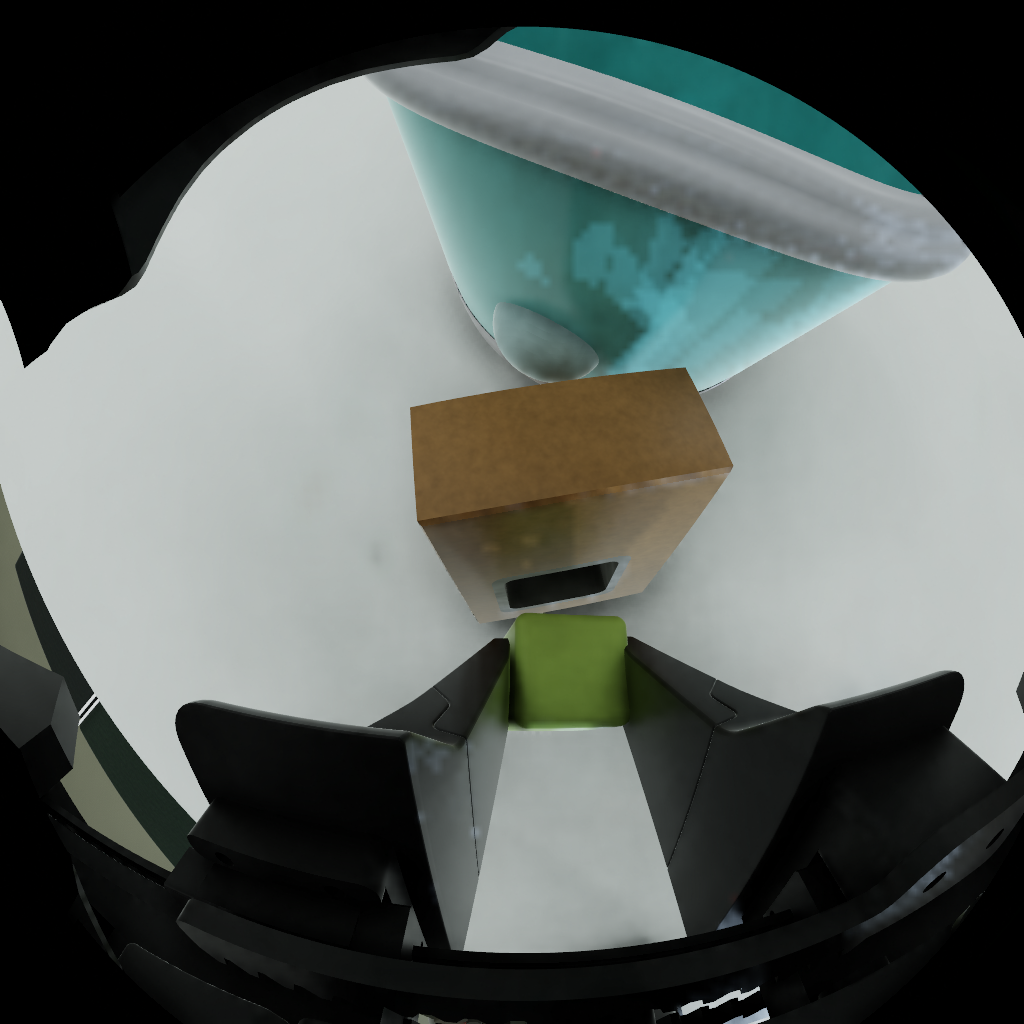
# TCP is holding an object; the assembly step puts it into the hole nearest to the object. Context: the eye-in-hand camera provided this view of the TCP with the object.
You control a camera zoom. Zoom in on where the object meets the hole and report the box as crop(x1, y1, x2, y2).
crop(430, 510, 670, 750)
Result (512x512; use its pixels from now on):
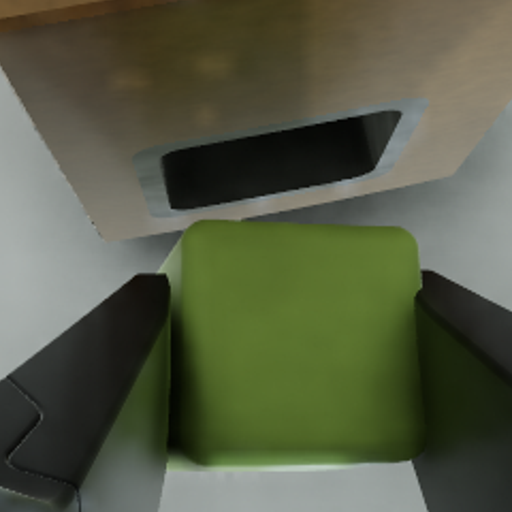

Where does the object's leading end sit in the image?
(277, 248)

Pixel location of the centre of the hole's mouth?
(277, 165)

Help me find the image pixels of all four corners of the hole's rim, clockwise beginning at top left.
(156, 153), (406, 106), (371, 174), (171, 212)

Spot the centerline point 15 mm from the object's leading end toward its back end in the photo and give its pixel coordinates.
(279, 373)

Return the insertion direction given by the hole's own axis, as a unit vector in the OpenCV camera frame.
[-0.17, -0.88, 0.44]

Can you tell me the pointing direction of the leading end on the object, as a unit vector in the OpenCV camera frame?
[0.01, -0.87, 0.49]

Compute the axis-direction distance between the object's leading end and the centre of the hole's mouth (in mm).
10 mm

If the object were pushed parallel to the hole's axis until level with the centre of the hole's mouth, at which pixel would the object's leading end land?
(260, 169)

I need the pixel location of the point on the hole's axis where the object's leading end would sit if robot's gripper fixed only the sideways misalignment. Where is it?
(294, 244)

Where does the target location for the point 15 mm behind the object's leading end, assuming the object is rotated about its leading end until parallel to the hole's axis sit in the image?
(302, 371)

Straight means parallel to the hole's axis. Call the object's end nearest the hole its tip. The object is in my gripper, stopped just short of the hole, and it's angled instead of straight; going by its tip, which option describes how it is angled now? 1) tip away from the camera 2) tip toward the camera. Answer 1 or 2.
1

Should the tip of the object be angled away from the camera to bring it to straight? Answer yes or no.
no

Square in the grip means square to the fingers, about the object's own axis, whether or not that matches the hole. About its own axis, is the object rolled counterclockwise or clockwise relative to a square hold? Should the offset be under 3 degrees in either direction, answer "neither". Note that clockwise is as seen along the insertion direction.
clockwise

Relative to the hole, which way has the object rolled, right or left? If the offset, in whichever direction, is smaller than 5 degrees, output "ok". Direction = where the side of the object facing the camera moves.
right

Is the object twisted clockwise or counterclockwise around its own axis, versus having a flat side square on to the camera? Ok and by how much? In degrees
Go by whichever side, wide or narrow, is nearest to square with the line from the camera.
clockwise, 16 degrees

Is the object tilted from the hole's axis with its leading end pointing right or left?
right

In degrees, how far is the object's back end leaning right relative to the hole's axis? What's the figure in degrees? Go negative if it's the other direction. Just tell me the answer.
-10
